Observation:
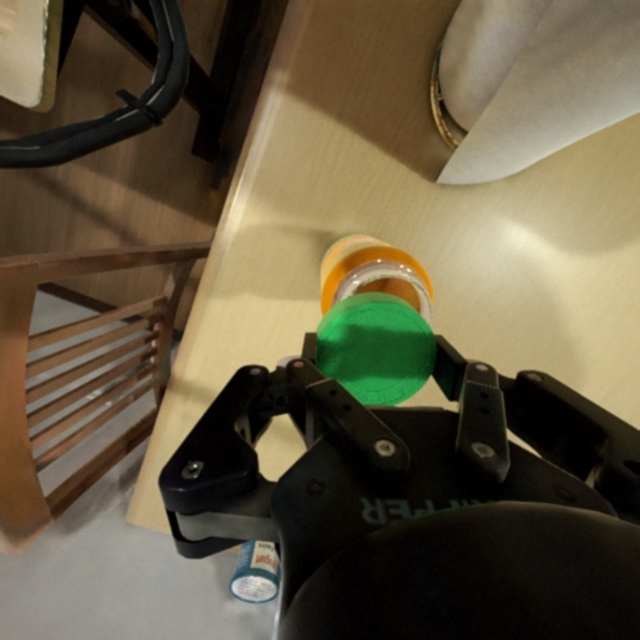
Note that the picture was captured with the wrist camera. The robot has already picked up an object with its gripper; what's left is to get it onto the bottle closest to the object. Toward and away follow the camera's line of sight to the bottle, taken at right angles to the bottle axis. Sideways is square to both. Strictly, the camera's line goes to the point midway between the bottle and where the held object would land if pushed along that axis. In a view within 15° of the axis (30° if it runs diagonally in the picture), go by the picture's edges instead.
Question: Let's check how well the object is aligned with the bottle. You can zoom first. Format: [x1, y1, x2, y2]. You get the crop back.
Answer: [190, 180, 450, 440]
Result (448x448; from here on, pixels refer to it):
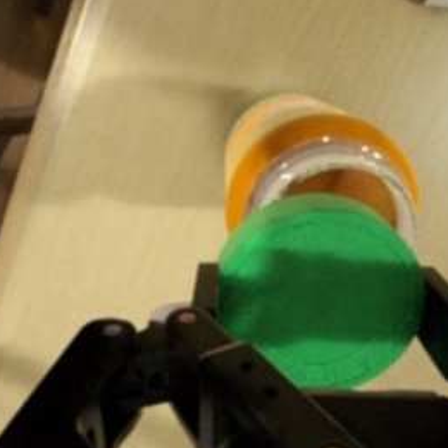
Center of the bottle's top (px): (338, 242)
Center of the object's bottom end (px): (309, 286)
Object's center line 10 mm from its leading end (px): (314, 299)
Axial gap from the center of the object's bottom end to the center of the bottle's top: 14.5 mm
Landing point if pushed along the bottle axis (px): (303, 269)
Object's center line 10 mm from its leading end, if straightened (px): (314, 299)
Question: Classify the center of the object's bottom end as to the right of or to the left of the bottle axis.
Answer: Left
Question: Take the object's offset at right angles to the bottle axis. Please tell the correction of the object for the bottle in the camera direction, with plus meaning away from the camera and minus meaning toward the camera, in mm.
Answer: -3.9 mm
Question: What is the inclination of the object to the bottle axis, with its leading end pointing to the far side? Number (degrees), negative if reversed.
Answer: -1.1
